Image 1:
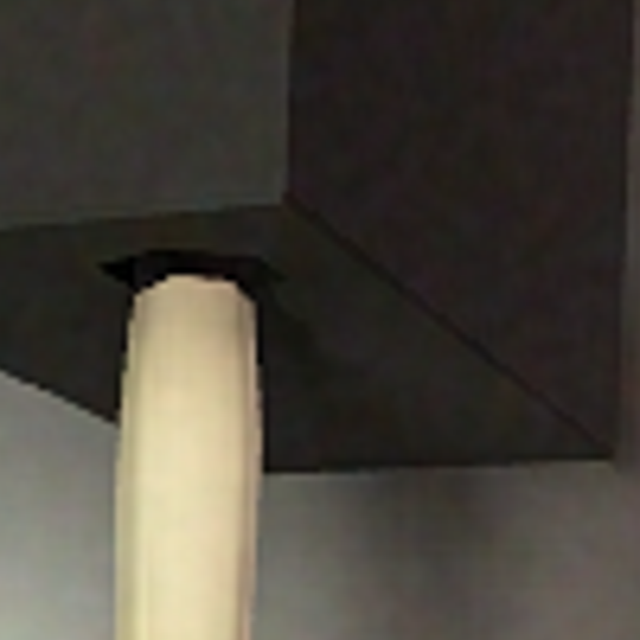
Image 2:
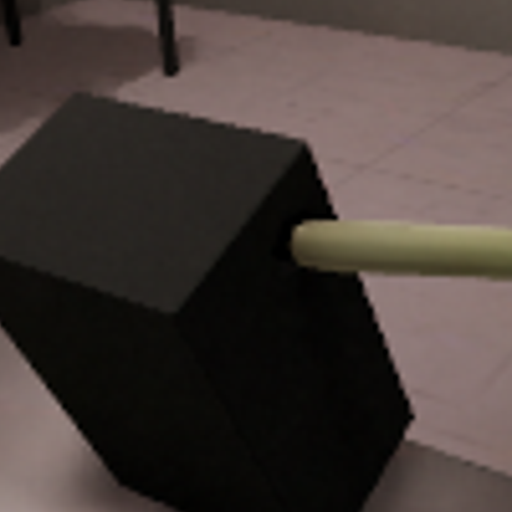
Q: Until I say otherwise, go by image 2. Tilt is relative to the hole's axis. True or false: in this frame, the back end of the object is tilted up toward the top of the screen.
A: True
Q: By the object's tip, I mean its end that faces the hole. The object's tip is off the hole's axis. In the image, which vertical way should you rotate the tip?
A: Up
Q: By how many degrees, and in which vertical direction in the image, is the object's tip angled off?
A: 9.4° down
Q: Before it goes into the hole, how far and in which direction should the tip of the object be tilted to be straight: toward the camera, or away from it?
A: 5.4° toward the camera
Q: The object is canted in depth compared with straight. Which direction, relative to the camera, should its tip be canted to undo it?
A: Toward the camera
